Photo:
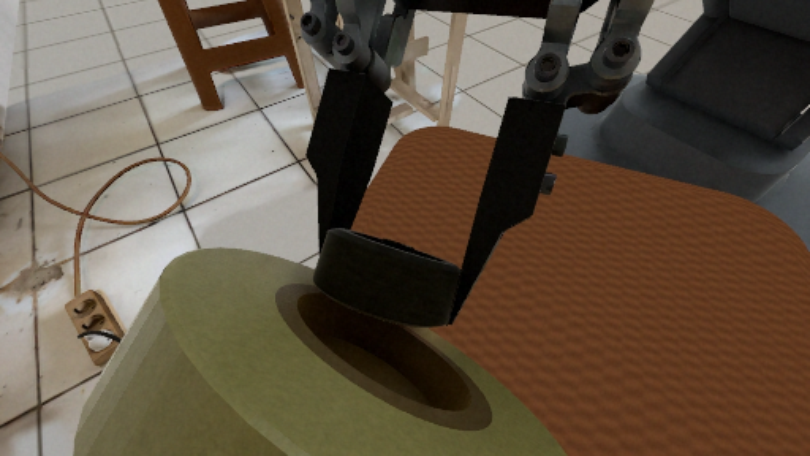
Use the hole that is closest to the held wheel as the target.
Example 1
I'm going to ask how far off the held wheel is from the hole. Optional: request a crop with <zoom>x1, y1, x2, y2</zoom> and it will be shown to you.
<zoom>240, 136, 560, 456</zoom>
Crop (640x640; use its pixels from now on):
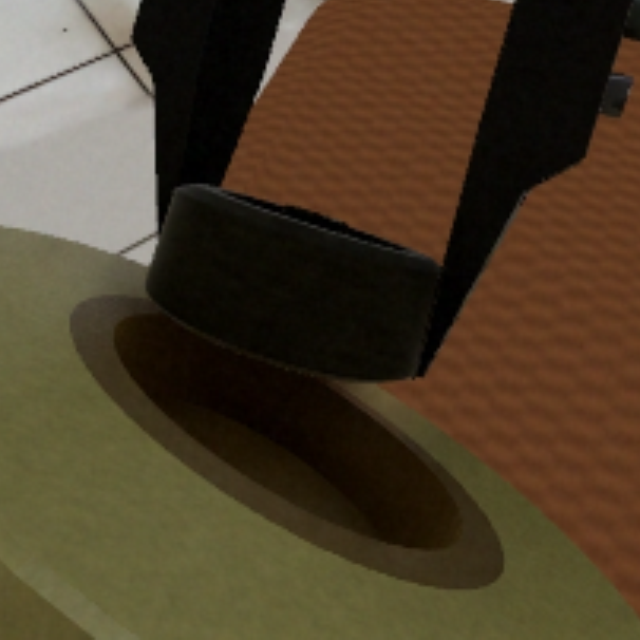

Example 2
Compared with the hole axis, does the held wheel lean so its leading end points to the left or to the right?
Right

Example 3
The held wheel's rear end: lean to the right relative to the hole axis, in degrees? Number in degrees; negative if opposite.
-11

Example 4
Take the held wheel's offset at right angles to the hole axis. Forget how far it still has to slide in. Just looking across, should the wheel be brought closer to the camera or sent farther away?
closer

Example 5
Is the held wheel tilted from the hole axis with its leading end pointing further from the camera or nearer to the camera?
Further

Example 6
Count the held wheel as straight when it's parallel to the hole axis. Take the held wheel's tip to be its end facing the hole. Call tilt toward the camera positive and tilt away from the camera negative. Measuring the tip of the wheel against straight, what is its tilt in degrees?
-3°

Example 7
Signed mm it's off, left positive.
6.2 mm

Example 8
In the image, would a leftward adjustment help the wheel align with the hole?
No
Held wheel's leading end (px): [277, 338]
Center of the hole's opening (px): [290, 412]
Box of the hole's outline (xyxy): [114, 314, 463, 550]
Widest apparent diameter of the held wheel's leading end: 263 px
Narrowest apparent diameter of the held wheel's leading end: 64 px
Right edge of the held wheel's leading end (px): [401, 380]
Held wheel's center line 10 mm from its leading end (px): [298, 272]
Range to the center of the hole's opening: 8.1 cm
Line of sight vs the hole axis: 74°
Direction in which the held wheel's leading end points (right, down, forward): [-0.30, 0.95, -0.02]
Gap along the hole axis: 3.5 mm
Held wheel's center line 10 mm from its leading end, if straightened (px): [311, 278]
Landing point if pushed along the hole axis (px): [266, 359]
